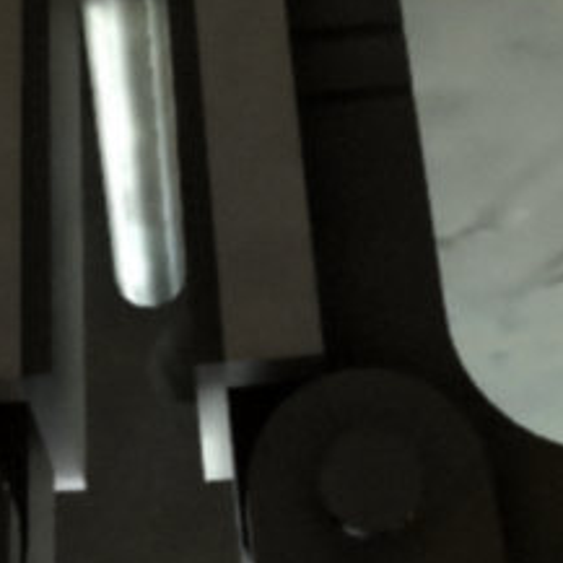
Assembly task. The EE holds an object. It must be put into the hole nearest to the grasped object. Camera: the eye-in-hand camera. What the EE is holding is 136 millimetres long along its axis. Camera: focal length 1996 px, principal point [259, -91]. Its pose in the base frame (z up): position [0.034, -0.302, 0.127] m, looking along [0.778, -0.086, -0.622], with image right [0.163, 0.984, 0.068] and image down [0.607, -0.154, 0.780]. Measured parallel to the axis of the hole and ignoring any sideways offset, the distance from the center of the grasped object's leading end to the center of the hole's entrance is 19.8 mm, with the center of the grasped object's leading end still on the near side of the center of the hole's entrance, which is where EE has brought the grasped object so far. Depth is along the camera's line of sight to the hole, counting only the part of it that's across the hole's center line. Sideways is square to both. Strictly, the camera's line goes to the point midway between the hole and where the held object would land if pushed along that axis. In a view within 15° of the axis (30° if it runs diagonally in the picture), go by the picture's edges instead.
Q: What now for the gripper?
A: Swing the object's tail end 9 degrees left, pivoting on its leading end. Shift the object 0.15 cm farther from the camera. Then guide it straight in.

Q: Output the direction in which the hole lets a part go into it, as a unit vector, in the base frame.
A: [1.00, 0.00, 0.00]

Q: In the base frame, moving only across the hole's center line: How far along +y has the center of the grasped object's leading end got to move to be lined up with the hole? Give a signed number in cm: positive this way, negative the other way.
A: -0.01

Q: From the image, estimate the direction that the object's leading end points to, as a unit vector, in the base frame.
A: [0.99, -0.16, 0.02]

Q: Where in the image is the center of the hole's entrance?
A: [193, 360]

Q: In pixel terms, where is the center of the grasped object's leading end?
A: [150, 276]

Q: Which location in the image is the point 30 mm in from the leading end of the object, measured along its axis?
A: [129, 71]

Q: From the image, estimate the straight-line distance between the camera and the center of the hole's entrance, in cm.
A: 19.0 cm

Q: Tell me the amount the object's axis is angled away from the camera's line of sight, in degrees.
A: 29 degrees

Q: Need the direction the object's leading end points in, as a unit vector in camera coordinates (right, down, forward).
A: [0.01, 0.64, 0.77]

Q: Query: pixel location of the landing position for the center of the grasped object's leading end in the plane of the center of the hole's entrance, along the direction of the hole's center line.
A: [195, 375]

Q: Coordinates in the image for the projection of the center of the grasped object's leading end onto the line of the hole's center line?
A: [149, 259]
